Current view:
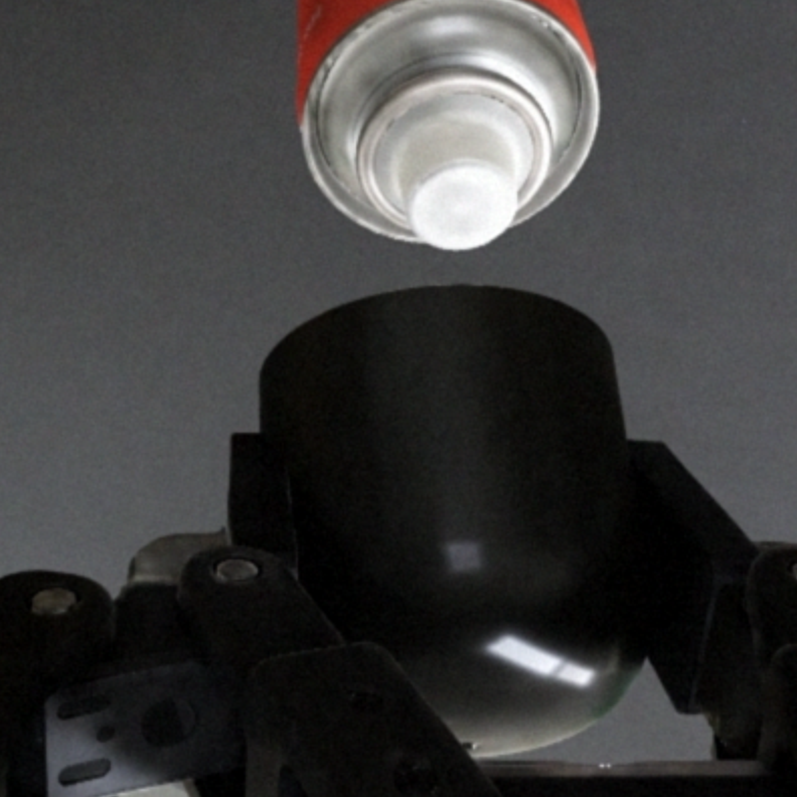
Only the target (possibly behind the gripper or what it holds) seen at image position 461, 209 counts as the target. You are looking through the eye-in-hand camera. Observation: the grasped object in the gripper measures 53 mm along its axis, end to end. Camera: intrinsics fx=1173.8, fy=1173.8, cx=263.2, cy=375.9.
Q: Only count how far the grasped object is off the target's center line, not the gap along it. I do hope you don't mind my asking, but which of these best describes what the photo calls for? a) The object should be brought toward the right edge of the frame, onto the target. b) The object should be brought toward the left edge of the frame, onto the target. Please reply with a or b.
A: a

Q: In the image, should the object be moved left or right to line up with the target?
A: Right

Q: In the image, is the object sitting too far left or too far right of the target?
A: Left

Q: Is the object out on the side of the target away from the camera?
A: Yes

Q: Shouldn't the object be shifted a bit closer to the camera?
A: Yes

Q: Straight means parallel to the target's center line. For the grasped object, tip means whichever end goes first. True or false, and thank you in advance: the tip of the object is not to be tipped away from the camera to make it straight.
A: False

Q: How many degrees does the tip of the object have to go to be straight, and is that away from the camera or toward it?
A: 15°, away from the camera
